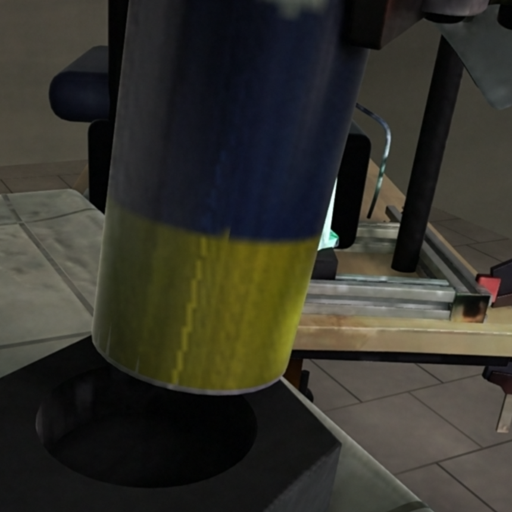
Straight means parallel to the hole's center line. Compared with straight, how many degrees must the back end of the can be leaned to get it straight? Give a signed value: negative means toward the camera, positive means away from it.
-3°
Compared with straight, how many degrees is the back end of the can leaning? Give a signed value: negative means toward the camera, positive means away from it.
+3°
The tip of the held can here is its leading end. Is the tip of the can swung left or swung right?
It's swung left.
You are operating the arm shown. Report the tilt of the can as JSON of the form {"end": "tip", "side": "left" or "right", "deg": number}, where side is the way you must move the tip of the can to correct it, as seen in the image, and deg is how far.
{"end": "tip", "side": "right", "deg": 6}
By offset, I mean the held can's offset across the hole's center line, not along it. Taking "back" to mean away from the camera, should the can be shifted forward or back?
forward
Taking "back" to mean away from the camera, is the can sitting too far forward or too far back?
too far back
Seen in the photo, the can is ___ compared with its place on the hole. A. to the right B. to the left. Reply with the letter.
A
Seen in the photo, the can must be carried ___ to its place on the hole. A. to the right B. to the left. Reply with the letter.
B
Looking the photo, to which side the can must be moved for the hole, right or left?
Left
